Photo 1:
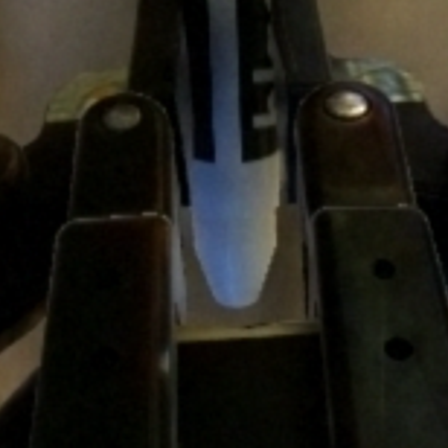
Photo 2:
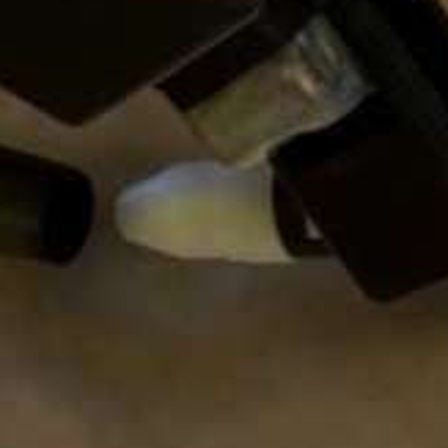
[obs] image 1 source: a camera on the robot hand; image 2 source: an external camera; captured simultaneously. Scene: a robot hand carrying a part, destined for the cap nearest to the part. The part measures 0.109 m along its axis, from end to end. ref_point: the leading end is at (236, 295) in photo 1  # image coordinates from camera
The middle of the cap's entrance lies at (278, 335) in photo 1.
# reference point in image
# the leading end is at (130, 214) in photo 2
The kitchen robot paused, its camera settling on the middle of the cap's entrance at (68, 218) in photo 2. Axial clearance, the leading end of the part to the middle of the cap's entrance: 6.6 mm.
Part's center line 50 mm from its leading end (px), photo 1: (227, 24)
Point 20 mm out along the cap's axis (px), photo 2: (185, 243)
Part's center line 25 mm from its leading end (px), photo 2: (274, 204)
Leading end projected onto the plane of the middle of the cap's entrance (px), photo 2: (93, 206)
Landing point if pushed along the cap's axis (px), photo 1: (237, 332)

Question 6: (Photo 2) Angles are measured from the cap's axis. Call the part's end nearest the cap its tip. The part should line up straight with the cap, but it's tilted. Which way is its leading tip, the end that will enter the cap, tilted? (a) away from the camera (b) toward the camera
a

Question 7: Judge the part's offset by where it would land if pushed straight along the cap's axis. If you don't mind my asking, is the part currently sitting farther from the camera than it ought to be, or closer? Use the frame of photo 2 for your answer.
farther

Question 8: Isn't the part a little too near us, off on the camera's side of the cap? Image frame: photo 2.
No

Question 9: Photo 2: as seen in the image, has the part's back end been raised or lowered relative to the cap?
it's been raised.

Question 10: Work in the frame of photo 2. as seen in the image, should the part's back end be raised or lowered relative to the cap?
it should be lowered.

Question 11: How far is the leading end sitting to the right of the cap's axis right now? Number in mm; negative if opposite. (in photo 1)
-7.4

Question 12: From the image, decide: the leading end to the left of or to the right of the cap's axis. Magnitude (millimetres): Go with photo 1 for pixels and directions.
Left, 7.4 mm
